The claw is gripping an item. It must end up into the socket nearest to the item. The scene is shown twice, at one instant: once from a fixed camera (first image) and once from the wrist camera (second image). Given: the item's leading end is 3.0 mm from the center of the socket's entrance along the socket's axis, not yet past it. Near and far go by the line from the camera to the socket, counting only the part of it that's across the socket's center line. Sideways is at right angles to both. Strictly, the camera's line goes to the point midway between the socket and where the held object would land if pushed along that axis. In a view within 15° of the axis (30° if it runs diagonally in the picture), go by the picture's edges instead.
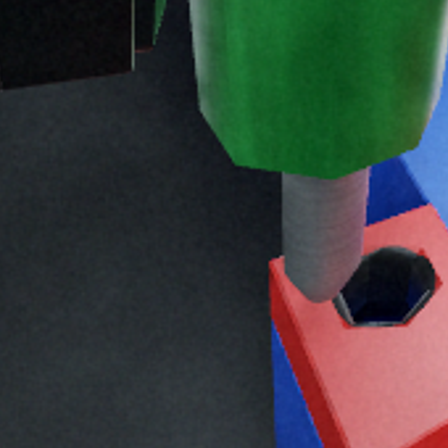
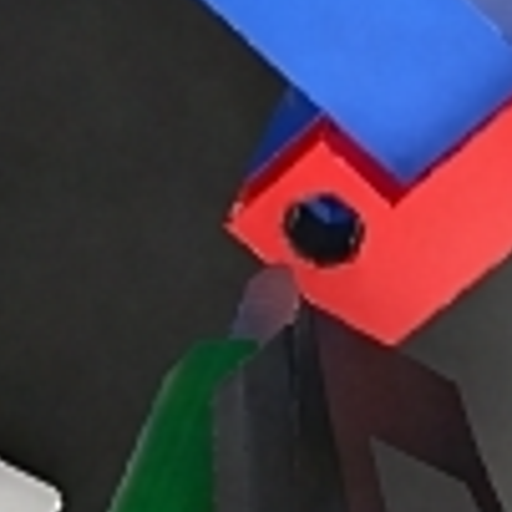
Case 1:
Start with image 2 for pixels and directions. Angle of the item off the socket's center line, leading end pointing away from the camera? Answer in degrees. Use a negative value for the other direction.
0
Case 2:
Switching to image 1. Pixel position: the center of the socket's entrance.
[386, 284]
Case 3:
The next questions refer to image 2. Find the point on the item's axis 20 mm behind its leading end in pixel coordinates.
[247, 372]
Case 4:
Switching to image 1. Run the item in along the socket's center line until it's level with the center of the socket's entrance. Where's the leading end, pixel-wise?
[321, 308]
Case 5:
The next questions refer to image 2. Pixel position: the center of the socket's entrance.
[322, 230]
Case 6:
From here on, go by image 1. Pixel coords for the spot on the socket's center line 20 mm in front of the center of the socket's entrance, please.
[401, 152]
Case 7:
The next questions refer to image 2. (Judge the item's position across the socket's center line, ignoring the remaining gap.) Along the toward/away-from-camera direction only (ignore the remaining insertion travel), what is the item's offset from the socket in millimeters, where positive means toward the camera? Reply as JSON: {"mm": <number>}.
{"mm": -4.9}
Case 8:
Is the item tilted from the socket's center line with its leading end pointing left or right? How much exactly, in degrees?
left, 1 degree
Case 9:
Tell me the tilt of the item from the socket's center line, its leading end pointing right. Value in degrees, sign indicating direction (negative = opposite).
-1
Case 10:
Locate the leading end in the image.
[281, 271]
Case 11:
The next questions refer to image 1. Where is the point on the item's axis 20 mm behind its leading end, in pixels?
[328, 146]
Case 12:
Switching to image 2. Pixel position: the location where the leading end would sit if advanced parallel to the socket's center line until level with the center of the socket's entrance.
[286, 257]
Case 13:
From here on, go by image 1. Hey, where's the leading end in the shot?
[322, 290]
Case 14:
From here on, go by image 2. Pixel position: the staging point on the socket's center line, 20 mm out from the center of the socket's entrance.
[290, 326]
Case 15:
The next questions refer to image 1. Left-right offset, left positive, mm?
5.4 mm
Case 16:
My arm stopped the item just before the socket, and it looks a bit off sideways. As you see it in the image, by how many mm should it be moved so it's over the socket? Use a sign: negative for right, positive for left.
-5.4 mm
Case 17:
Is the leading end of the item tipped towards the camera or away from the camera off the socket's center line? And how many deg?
away, 1 degree
